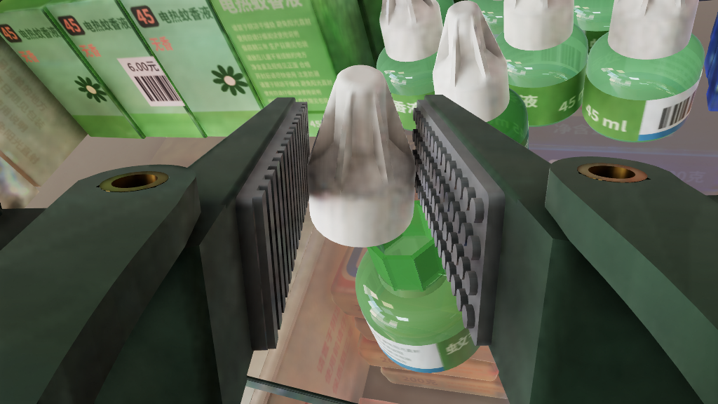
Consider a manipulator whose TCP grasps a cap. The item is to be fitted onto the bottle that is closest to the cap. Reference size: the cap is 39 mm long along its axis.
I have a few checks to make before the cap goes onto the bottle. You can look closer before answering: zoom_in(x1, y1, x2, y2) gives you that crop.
zoom_in(150, 0, 480, 330)
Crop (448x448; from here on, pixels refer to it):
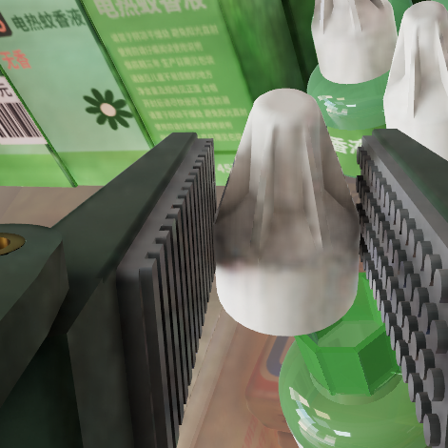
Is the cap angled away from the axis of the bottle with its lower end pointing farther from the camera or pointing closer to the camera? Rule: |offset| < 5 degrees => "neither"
neither
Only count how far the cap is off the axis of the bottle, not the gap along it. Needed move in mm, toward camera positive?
2 mm
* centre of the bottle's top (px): (341, 311)
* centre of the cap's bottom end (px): (287, 283)
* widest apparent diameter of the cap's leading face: 140 px
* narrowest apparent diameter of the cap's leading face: 99 px
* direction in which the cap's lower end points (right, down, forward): [0.01, 0.72, 0.70]
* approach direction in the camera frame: [0.25, 0.64, 0.73]
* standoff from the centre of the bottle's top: 11 mm
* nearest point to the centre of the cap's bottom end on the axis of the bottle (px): (330, 276)
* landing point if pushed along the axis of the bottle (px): (300, 317)
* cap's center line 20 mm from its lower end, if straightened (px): (258, 210)
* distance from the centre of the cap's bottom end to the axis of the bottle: 8 mm
